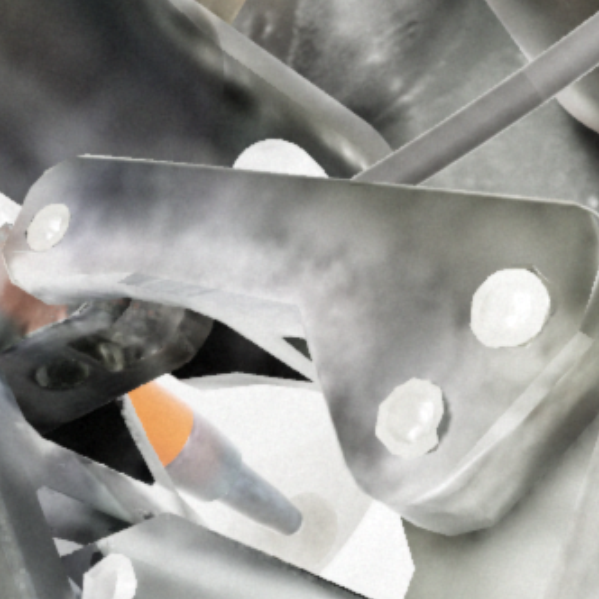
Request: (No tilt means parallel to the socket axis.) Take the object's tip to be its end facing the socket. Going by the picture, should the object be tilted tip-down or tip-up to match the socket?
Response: tip-up
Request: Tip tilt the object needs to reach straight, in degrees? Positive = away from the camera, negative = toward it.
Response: +11°
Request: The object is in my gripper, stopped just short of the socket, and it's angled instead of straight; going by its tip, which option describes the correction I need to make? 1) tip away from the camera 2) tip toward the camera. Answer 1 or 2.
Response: 1
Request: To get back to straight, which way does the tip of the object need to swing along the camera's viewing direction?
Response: Away from the camera
